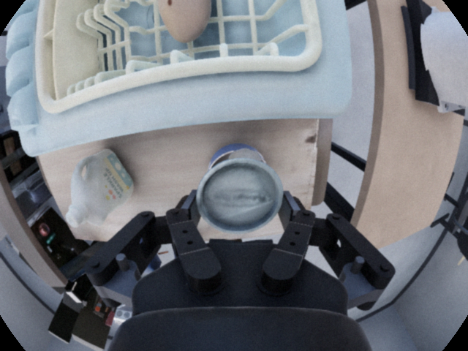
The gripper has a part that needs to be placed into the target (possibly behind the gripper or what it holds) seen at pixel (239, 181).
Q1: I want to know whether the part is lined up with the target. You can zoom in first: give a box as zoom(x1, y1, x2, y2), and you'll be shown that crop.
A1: zoom(170, 110, 300, 240)
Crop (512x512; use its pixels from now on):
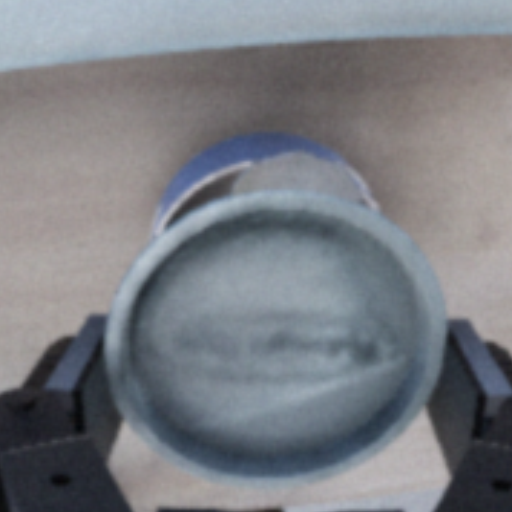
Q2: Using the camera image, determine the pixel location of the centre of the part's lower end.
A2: (275, 336)
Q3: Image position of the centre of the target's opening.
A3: (273, 281)
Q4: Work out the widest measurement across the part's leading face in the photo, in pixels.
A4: 283
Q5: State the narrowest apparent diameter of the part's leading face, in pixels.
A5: 246
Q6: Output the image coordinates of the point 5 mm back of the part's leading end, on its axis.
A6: (277, 349)
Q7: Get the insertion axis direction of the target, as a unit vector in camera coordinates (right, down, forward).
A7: [-0.06, -0.42, 0.91]
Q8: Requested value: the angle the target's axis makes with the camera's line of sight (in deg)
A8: 26.9
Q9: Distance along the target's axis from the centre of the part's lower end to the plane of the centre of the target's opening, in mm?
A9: 34.3 mm
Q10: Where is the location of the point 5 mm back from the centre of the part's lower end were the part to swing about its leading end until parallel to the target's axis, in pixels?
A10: (277, 349)
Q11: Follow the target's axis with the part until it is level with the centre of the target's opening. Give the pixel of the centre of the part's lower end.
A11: (262, 263)
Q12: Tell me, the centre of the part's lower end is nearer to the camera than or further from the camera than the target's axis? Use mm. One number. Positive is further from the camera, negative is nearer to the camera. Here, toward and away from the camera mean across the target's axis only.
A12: -5.4
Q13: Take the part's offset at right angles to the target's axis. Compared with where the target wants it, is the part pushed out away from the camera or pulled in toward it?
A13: Pulled in
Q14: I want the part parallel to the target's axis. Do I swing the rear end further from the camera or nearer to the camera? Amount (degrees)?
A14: 0.8° further
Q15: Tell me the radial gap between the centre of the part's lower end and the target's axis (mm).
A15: 5.7
